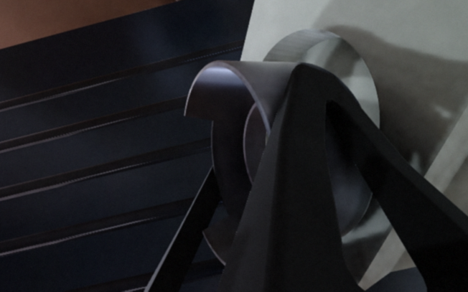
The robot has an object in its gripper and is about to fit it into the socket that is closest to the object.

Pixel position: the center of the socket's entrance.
[298, 117]
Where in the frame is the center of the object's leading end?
[298, 150]
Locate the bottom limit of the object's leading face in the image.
[308, 237]
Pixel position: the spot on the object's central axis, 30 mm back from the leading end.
[234, 161]
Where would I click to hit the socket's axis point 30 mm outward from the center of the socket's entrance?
[239, 120]
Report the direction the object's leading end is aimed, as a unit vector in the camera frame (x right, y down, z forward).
[0.83, -0.07, 0.56]
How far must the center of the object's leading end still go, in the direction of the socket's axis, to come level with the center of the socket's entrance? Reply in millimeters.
4 mm
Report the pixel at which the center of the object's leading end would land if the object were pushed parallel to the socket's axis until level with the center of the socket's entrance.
[304, 149]
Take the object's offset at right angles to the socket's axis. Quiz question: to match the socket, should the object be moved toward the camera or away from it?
Away from it
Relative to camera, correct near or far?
Far
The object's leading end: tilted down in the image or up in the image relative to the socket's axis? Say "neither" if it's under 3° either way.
neither
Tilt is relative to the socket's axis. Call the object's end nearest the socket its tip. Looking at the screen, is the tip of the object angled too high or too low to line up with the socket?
Too high
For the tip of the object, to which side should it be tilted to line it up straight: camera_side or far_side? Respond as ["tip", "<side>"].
["tip", "far_side"]
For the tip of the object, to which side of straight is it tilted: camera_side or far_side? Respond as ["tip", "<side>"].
["tip", "camera_side"]
